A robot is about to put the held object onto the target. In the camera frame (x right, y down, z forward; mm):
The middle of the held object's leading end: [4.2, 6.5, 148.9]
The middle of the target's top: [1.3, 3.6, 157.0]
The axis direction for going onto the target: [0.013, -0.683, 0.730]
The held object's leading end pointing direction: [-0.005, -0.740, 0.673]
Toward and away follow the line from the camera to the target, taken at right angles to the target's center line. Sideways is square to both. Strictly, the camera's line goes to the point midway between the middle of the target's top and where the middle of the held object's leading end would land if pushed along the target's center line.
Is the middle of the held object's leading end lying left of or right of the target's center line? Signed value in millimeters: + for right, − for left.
3.1
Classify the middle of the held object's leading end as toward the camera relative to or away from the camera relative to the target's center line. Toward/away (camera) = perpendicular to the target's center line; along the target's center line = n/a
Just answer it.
Toward
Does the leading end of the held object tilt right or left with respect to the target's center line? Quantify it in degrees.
Left, 1 deg
